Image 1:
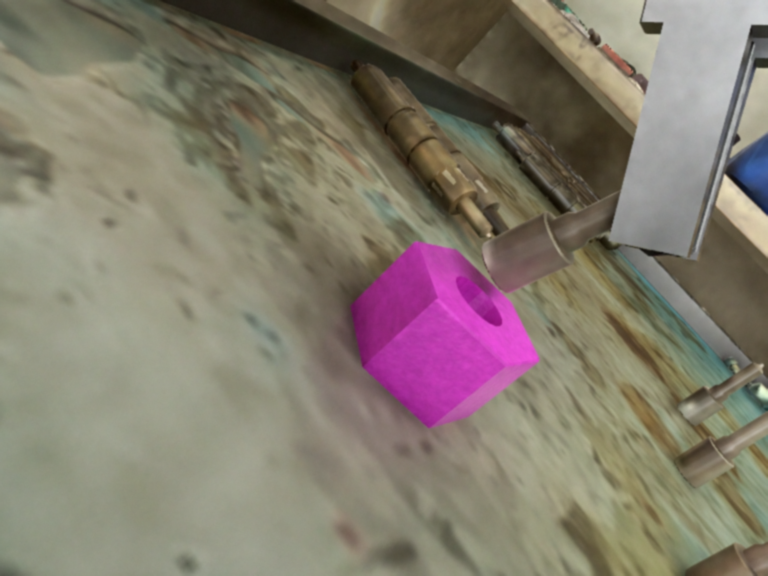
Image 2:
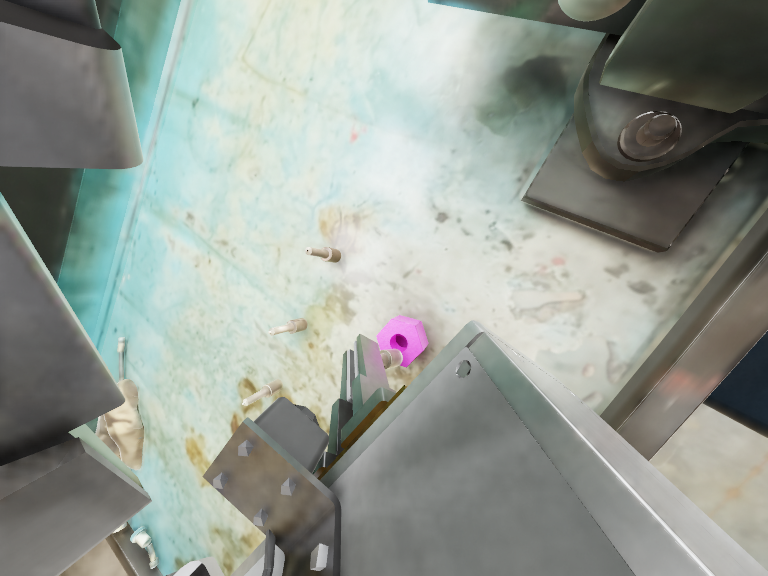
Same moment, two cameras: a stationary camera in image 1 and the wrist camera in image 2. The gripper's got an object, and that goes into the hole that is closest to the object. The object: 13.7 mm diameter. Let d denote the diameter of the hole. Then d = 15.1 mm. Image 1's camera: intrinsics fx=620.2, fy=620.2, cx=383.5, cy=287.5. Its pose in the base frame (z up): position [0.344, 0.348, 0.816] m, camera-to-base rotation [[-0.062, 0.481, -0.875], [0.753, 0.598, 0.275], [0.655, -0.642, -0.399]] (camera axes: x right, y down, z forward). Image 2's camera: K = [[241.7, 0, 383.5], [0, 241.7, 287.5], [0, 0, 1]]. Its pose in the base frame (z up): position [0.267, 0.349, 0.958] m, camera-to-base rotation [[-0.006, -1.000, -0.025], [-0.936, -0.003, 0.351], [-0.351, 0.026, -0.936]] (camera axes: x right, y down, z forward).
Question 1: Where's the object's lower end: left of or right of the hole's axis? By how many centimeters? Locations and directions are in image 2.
left, 0.11 cm
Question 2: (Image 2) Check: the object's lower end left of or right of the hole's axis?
left
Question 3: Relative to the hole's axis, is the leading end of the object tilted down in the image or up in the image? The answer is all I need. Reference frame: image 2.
down
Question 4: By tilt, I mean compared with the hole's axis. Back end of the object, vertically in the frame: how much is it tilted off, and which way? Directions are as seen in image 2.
10.6°, up
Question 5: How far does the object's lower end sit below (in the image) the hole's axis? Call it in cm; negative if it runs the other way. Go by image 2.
1.02
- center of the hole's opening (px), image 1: [479, 300]
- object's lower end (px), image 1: [496, 268]
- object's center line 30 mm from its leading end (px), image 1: [613, 211]
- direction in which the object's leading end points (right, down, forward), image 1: [-0.77, 0.40, 0.49]
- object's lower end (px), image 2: [395, 357]
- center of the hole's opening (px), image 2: [398, 343]
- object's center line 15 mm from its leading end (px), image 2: [385, 359]
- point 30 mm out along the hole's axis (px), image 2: [385, 353]
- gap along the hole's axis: 0.57 cm
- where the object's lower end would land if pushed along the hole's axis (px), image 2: [397, 355]
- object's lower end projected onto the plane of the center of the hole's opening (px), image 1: [479, 283]
